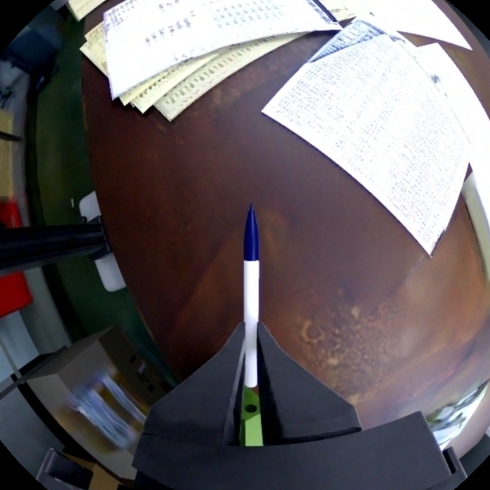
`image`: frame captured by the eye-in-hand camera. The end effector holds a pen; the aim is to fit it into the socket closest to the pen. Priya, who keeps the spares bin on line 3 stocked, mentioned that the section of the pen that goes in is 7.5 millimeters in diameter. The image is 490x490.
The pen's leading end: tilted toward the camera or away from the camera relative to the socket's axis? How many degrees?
1 degree away

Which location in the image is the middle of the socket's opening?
(250, 408)

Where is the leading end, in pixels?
(250, 383)

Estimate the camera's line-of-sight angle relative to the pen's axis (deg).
47

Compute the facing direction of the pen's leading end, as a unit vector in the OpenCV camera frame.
[0.00, 0.99, 0.13]

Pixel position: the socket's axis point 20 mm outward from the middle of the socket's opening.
(251, 389)

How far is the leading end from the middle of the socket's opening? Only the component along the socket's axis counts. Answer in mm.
27.2 mm

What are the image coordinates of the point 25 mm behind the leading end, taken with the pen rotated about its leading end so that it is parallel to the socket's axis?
(251, 352)

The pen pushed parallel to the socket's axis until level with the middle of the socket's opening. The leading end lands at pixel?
(250, 410)
